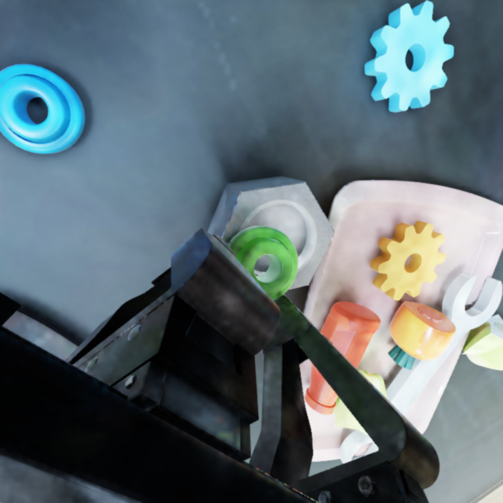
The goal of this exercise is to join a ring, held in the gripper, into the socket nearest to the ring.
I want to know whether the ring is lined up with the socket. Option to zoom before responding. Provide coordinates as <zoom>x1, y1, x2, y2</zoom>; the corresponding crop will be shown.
<zoom>140, 130, 350, 340</zoom>
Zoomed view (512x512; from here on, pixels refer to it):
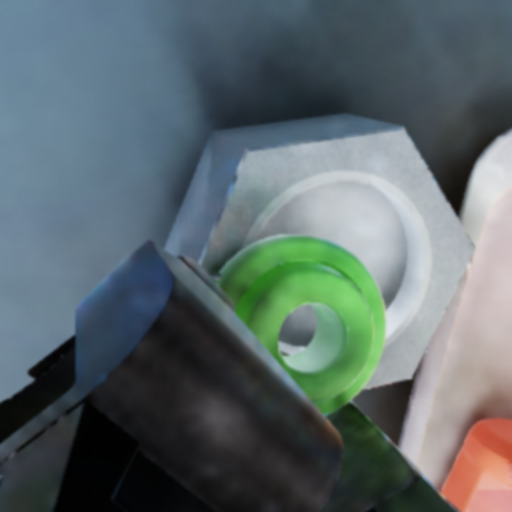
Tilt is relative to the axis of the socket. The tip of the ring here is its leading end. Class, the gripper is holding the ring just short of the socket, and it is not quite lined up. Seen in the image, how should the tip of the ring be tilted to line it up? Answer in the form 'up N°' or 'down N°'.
up 10°
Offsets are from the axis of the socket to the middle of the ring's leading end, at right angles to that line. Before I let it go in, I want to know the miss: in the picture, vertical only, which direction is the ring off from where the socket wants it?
Down
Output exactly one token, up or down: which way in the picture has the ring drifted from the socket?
down
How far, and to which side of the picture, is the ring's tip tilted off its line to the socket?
3° to the left
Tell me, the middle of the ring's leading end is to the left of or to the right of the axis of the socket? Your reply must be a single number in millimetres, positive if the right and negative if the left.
-13.2
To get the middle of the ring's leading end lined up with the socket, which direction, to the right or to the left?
right
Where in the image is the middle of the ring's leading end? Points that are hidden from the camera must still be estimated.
[286, 325]
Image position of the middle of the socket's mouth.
[337, 274]
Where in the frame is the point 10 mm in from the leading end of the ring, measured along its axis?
[306, 335]
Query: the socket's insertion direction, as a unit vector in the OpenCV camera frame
[-0.28, -0.31, 0.91]
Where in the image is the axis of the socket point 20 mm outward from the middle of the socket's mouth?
[377, 307]
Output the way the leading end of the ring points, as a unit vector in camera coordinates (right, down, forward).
[-0.32, -0.14, 0.94]
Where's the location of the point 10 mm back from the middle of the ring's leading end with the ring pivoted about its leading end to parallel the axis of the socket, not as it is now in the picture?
[303, 345]
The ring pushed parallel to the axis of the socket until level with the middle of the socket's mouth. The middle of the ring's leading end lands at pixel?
[274, 310]
